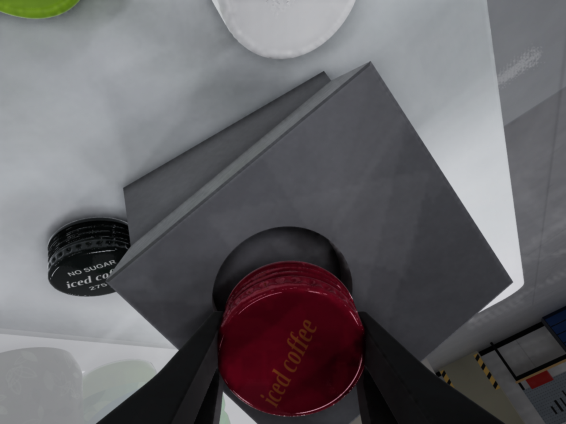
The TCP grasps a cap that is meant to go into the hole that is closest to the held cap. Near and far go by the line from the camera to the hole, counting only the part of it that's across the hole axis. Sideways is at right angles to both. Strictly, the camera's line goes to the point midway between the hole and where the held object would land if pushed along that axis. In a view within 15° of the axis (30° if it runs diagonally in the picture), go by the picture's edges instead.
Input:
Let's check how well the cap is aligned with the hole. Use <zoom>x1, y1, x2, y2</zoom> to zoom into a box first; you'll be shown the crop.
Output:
<zoom>120, 154, 390, 424</zoom>
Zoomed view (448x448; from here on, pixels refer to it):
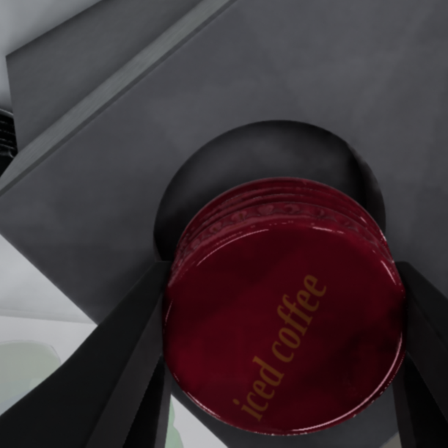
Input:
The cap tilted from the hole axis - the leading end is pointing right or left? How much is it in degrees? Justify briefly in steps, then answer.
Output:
Leading end at x=281, y=275
10 mm back along its center line: x=283, y=308
If it were straight, that would be at x=295, y=304
The difference has a component of 12.1 px left
At about 6.28 px/mm, that's 12.1 / 6.28 = 1.9 mm
Its rear end leans asin(1.9 / 10) = 11° that way, so its leading end points right
So: 11° right
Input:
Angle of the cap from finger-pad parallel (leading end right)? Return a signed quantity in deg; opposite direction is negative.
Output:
0
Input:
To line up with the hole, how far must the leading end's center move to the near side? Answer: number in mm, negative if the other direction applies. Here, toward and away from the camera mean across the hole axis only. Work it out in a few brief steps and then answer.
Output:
Leading end at x=281, y=275, hole at x=273, y=235
Gap along the axis ≈ 5.2 mm
Pushed straight in, it lands at x=275, y=261
Its miss has a component of 24.5 px to the far side
Scale that way ≈ 4.96 px/mm
Offset = 24.5 / 4.96 = 4.9 mm
So: +4.9
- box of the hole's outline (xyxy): [153, 120, 385, 343]
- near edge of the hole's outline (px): x=225, y=132
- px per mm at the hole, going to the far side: 5.0
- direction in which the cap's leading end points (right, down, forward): [-0.01, -0.25, 0.97]
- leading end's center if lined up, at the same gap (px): x=279, y=247
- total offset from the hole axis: 5.2 mm
